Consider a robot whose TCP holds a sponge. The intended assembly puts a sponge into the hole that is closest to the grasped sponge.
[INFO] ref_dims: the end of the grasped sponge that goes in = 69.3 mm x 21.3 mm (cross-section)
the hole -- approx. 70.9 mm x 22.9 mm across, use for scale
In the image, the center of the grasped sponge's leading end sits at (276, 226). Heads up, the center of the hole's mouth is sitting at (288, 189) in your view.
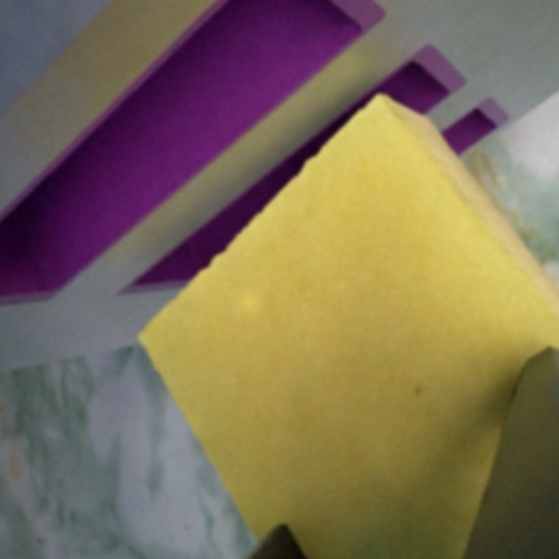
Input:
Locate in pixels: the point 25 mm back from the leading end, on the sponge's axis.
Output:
(346, 333)
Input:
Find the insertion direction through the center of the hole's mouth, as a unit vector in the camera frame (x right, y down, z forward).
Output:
[-0.49, -0.85, 0.17]
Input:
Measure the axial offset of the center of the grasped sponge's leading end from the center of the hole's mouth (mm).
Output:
5.5
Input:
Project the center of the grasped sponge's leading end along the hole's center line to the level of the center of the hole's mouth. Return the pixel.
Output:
(262, 202)
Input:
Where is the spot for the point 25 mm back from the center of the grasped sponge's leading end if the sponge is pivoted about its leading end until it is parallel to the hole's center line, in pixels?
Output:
(338, 340)
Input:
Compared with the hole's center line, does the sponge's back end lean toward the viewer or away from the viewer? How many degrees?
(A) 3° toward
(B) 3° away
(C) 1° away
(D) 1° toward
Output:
A
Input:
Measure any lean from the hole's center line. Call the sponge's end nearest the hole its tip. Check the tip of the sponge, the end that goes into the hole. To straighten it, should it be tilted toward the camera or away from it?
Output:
Toward the camera
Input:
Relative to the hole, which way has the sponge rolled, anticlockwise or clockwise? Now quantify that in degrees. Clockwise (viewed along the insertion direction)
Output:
3° anticlockwise
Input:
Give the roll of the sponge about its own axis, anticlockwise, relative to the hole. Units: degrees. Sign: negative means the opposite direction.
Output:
3
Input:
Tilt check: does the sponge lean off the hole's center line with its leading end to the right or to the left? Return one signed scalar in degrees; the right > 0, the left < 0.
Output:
-5
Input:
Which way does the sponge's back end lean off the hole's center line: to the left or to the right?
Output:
right
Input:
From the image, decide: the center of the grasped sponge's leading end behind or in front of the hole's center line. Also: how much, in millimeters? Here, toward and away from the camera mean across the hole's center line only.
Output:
0.5 mm in front
